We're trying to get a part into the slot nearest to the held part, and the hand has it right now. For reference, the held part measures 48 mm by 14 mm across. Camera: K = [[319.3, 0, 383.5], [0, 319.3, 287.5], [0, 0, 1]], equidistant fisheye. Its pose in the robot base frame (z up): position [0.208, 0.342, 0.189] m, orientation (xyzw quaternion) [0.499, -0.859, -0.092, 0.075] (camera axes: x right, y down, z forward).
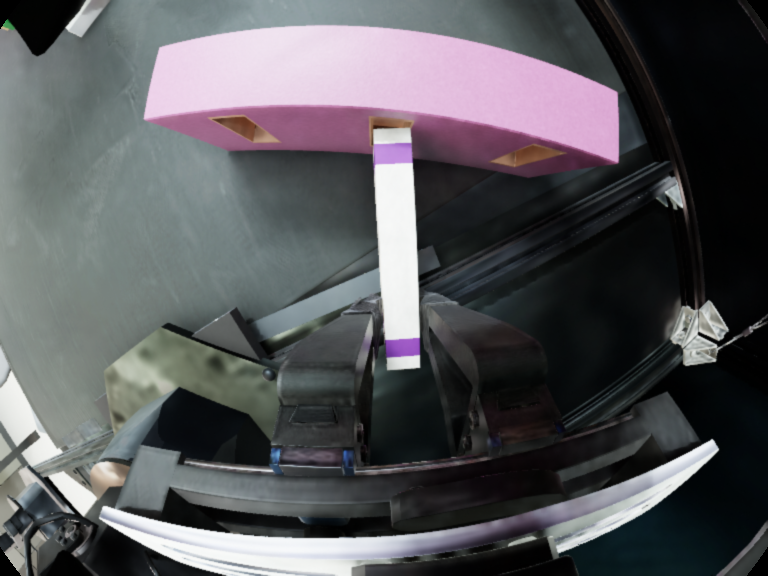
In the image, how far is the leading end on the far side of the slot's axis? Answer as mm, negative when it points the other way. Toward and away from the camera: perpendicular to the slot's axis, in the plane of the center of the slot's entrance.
2.8
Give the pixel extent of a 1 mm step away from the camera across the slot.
0.5
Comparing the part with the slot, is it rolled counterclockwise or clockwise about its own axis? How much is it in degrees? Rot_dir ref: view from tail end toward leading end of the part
0°
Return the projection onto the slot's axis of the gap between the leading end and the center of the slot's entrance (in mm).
2.3
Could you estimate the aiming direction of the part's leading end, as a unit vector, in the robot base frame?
[0.90, -0.44, 0.00]
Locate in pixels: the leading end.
(388, 141)
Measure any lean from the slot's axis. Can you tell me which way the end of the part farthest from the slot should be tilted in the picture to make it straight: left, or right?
Left
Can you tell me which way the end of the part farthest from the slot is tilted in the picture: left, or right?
Right
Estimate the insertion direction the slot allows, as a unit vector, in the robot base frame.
[0.82, -0.57, 0.00]
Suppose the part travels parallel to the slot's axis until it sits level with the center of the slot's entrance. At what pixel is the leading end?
(389, 137)
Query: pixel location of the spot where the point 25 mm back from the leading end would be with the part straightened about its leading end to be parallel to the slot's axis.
(383, 196)
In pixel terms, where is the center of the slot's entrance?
(388, 135)
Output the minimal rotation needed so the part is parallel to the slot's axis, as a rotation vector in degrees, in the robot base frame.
[0, 0, -8]
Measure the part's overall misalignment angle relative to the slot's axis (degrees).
8
